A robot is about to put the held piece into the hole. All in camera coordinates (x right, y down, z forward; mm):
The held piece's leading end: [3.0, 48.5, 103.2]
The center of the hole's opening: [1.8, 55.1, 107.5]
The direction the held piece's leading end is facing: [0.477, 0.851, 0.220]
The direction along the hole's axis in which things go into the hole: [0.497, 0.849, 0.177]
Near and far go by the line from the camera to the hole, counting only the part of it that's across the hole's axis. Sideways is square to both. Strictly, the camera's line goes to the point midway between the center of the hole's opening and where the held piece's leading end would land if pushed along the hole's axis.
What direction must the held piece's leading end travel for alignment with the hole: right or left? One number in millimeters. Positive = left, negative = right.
3.4
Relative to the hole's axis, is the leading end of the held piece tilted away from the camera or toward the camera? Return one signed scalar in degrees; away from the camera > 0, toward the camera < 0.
3
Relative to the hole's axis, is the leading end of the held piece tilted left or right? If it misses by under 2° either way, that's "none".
none
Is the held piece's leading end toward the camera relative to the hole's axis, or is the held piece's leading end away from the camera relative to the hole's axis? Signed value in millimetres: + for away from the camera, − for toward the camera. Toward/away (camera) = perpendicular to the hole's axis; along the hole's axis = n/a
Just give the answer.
-4.3
